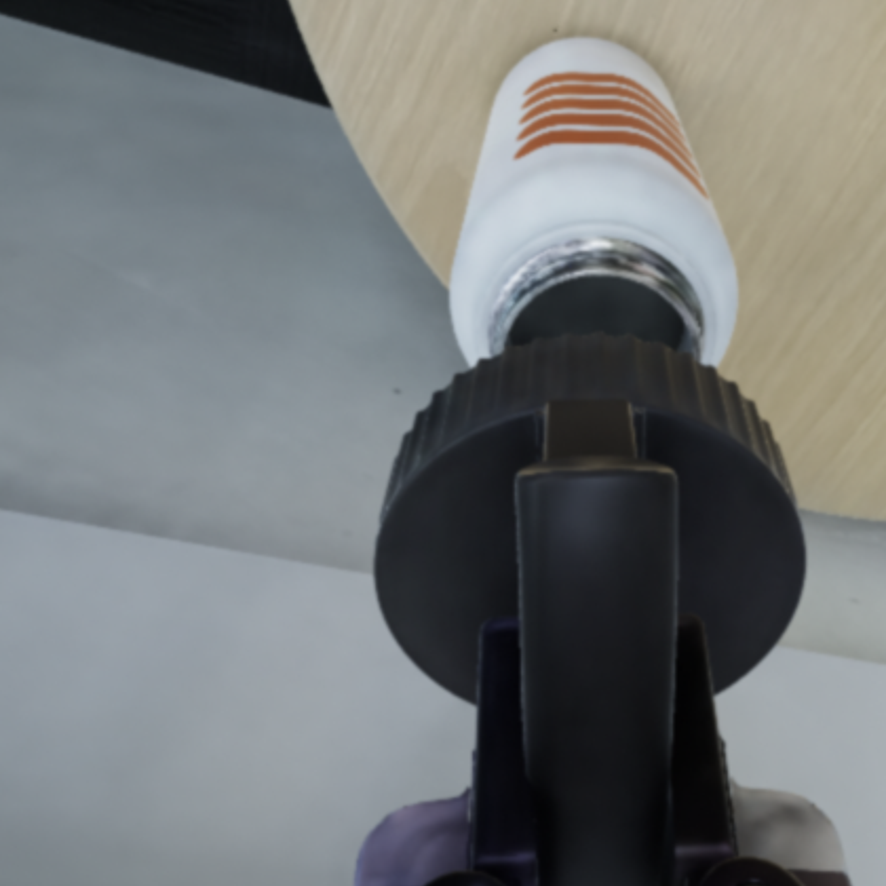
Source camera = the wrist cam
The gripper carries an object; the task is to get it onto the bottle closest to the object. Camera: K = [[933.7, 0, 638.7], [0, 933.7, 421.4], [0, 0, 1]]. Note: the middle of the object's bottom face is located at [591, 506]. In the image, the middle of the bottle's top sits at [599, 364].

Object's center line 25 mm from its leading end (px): [594, 606]
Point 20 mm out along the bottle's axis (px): [601, 401]
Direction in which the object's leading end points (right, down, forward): [-0.06, -0.54, 0.84]
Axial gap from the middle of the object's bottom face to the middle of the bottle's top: 99.1 mm
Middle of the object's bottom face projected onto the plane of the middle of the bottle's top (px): [582, 275]
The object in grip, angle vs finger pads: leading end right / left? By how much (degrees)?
0 degrees
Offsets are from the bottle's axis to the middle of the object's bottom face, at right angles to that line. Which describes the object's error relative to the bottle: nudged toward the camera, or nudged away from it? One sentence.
It's nudged toward the camera.
